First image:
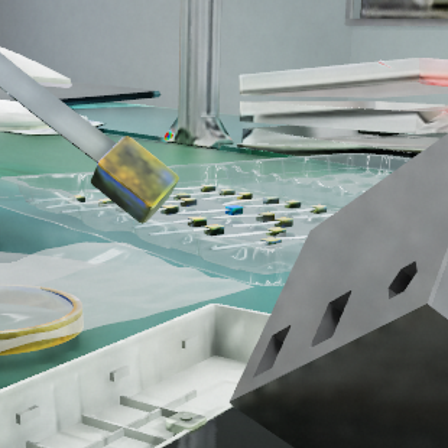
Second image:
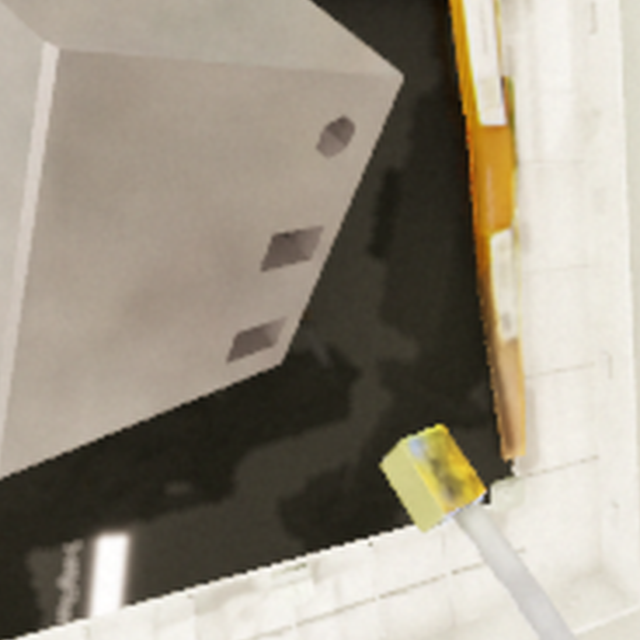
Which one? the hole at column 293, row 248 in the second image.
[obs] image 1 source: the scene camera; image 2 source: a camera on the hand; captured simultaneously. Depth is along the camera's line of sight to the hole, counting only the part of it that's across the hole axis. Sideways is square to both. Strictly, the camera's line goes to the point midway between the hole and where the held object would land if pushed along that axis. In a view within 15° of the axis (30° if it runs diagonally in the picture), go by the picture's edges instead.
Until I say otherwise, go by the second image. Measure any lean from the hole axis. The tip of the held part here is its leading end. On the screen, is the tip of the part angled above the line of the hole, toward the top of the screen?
Yes
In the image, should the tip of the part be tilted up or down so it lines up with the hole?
down
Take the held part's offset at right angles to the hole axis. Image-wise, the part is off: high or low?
Low
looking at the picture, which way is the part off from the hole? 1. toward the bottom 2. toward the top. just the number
1
